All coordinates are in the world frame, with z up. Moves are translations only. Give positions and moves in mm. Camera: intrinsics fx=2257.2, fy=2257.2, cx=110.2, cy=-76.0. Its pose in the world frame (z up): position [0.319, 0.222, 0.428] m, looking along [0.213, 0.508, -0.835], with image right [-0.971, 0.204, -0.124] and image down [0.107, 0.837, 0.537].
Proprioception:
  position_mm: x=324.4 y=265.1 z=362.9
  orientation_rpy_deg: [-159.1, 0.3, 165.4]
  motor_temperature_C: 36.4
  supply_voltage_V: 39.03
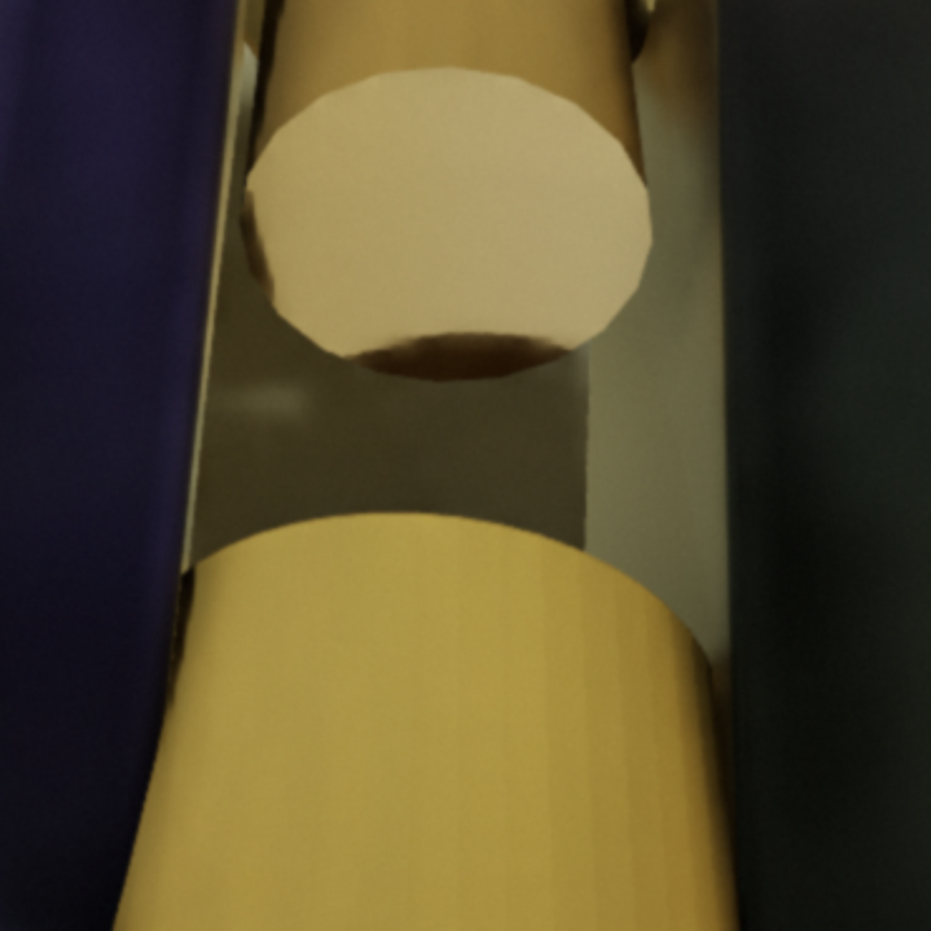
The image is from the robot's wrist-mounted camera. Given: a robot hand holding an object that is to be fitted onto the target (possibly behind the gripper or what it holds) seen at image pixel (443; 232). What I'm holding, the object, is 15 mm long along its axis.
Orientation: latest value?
[-159.1, 0.3, 165.4]

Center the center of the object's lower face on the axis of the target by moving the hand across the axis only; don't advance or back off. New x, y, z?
x=322.9 y=258.8 z=362.9
